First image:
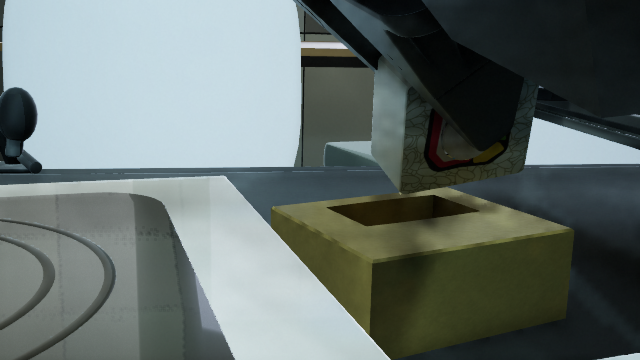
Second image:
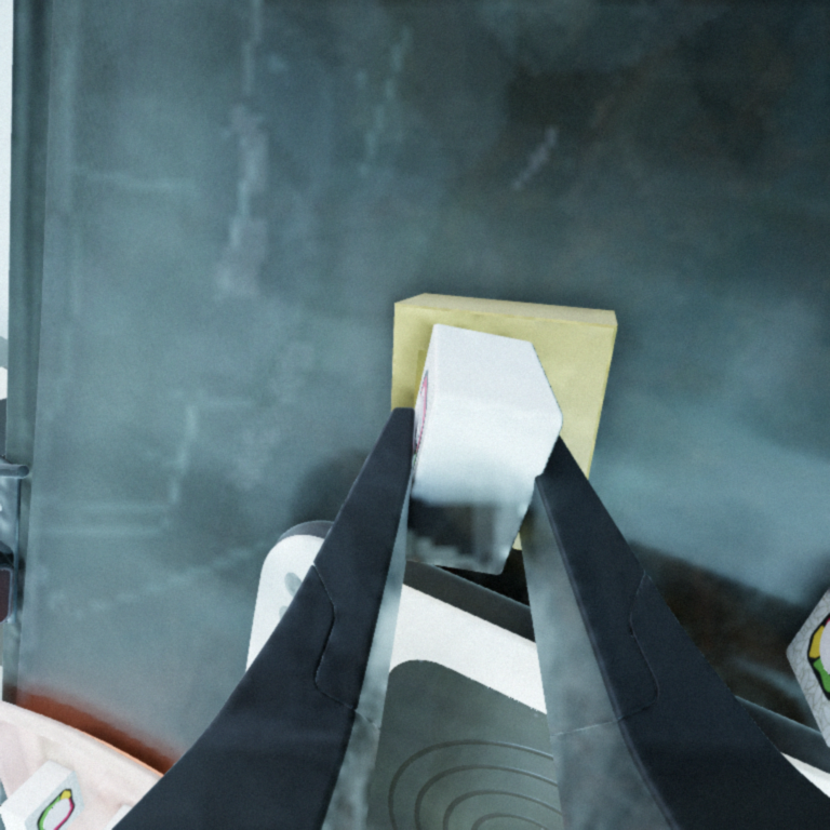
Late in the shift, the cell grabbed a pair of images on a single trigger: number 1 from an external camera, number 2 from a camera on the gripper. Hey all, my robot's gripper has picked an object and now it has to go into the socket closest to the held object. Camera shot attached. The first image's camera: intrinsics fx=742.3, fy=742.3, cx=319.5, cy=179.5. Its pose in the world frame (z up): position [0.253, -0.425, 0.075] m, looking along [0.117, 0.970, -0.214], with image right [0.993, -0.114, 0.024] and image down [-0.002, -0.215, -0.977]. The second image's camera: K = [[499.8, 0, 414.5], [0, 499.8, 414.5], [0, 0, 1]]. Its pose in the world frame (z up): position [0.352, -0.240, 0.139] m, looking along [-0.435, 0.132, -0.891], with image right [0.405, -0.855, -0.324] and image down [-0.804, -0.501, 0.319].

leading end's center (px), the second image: (462, 405)
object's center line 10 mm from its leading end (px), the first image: (449, 132)
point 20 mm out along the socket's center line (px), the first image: (406, 136)

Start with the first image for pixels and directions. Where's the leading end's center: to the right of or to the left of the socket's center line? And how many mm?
10.8 mm right
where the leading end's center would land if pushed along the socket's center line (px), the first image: (443, 209)

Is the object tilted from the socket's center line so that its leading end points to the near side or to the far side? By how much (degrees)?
20° to the far side

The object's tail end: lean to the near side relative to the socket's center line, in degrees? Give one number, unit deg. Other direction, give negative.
20
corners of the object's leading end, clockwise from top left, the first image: (370, 157), (486, 137), (523, 172), (399, 196)

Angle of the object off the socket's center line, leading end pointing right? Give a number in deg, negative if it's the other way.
-2

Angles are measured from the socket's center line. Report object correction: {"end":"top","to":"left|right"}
{"end":"top","to":"left"}
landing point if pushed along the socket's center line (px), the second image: (474, 390)
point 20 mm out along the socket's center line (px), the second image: (430, 457)

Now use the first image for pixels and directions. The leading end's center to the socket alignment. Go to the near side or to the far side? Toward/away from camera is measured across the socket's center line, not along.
near side

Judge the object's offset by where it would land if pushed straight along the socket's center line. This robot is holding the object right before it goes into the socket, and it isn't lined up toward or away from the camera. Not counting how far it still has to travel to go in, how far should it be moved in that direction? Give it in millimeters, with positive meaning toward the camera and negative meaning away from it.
+2.8 mm
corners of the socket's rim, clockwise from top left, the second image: (416, 349), (505, 360), (488, 499), (409, 482)
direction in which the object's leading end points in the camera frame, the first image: [0.00, 0.84, 0.54]
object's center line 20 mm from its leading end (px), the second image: (467, 459)
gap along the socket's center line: 12.4 mm

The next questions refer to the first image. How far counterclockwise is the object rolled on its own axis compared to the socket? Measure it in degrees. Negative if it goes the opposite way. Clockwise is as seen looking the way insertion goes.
-10

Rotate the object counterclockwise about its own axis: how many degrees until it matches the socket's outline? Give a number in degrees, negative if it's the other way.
10

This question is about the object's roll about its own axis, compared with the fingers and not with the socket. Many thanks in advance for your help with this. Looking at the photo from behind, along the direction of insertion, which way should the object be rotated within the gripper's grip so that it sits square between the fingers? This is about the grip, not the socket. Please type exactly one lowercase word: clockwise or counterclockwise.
counterclockwise
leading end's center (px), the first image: (445, 164)
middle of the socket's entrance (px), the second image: (453, 426)
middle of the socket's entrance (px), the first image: (403, 209)
